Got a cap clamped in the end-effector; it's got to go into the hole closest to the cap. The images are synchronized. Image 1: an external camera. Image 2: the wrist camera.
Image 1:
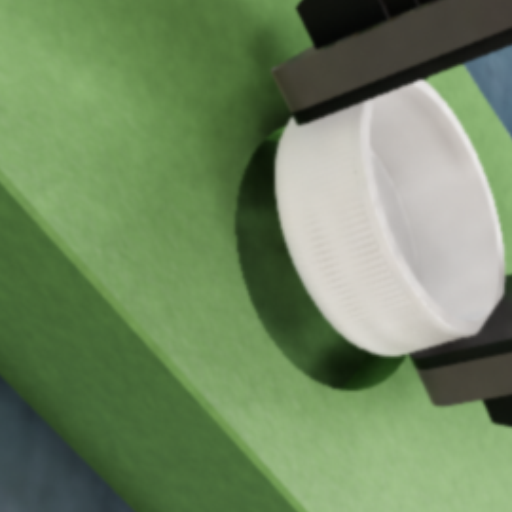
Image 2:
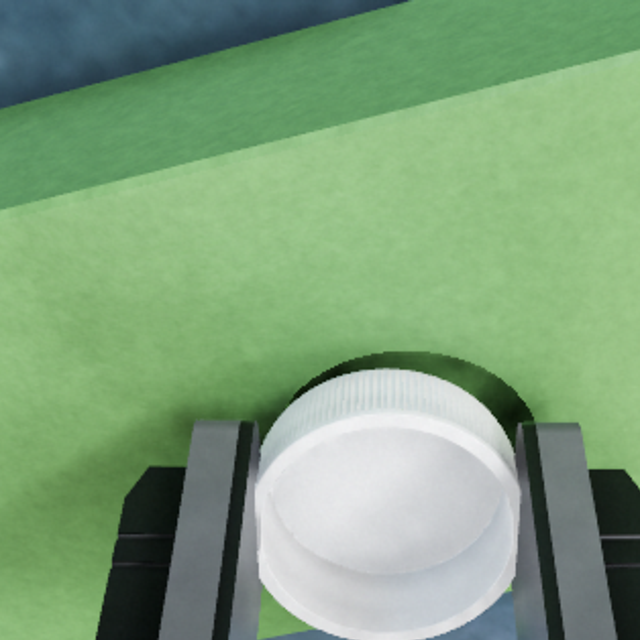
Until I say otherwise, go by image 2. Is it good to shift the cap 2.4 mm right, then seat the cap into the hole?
No. Swing the cap's tail end 11° to the far side, pivoting on its leading end. Then make that move, and guide it straight in.
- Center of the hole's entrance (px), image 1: x=335, y=255
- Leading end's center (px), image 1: x=344, y=233
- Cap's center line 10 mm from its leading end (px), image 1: x=415, y=208
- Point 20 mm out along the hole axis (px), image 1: x=466, y=217
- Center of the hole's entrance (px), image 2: x=406, y=455
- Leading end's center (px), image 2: x=387, y=473
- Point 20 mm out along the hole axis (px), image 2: x=408, y=575
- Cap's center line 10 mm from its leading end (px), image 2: x=387, y=520
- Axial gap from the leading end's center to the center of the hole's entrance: 3.0 mm
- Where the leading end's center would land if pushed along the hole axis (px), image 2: x=387, y=456
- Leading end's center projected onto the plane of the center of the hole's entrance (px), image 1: x=325, y=239
